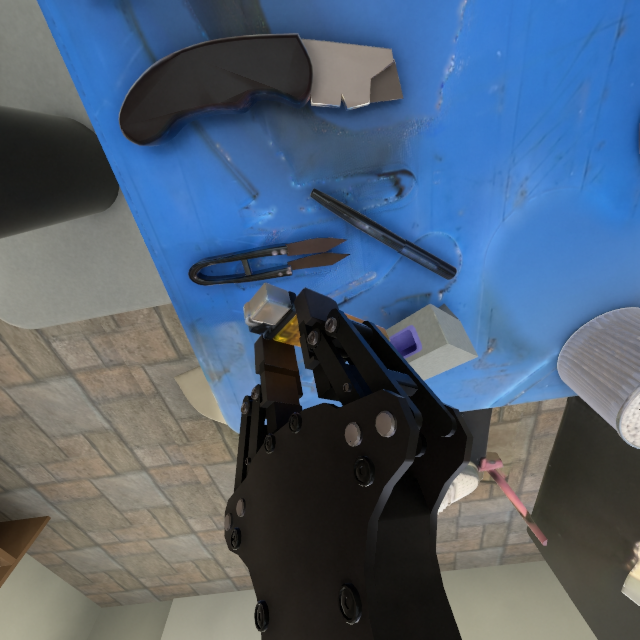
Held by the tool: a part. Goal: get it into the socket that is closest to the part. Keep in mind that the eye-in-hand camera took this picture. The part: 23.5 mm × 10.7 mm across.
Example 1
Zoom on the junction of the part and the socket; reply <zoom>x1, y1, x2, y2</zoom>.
<zoom>210, 220, 460, 470</zoom>
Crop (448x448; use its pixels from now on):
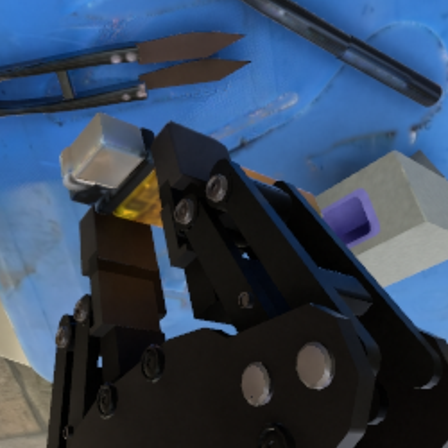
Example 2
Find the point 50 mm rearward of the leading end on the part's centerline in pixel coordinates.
(177, 189)
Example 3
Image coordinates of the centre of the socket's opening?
(333, 229)
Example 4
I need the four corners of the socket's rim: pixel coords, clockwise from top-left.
(299, 227), (358, 194), (372, 231), (310, 263)
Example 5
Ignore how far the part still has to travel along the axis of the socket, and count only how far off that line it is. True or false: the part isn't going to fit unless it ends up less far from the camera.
False
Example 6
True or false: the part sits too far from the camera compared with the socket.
False
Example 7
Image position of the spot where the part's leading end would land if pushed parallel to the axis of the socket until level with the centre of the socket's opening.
(351, 243)
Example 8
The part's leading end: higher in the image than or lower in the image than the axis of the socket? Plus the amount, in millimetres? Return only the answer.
Lower, 2.9 mm
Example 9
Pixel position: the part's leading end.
(294, 225)
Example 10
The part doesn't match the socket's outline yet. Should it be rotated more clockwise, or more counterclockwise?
It should be rotated more clockwise.
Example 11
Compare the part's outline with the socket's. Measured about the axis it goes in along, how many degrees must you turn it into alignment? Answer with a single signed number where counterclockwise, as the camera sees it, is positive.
-6 degrees
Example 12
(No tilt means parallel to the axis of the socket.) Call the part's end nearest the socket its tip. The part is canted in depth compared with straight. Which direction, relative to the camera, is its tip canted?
Toward the camera
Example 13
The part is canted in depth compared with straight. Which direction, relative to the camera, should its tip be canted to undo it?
Away from the camera
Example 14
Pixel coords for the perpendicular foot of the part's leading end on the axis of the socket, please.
(276, 210)
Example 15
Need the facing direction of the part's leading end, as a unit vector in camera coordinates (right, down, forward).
[0.74, 0.25, 0.63]
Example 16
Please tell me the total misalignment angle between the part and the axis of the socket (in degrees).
2 degrees
